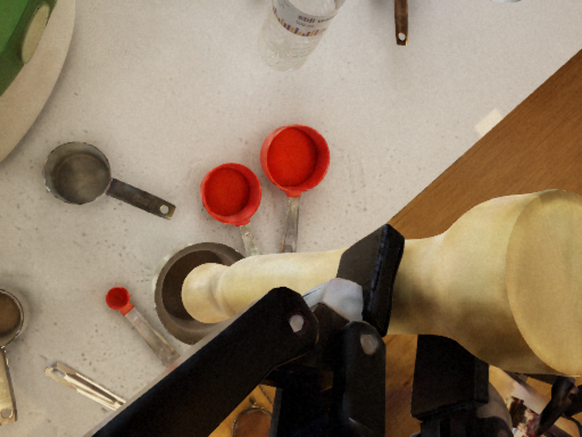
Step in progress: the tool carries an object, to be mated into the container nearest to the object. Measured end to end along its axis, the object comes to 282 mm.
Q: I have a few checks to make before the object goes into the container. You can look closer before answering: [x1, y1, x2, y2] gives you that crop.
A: [140, 200, 320, 380]
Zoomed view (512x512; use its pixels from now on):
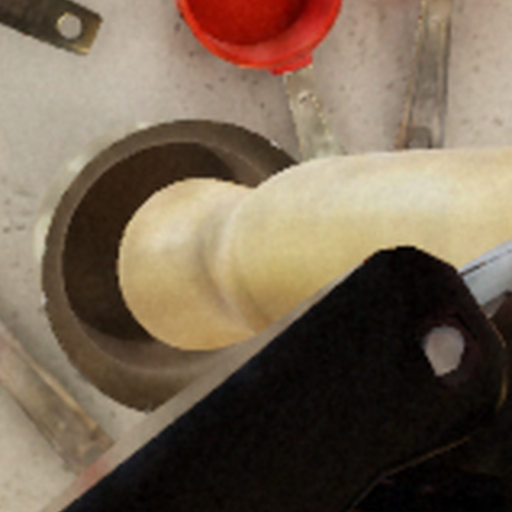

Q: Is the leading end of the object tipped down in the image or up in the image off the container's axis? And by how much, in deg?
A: 4 degrees down

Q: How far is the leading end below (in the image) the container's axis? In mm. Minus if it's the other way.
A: -3

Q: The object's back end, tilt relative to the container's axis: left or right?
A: right
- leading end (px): (200, 263)
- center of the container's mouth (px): (193, 268)
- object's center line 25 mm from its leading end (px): (228, 262)
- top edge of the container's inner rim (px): (195, 122)
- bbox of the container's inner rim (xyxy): [45, 123, 334, 415]
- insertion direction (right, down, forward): [-0.27, 0.07, 0.96]
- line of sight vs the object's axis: 15 degrees

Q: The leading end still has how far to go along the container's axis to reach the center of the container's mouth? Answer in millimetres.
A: Hard to tell when looking along the axis: probably 0 to 32 mm. A look from the side would help.
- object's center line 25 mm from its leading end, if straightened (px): (212, 271)
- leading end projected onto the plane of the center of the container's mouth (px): (190, 256)
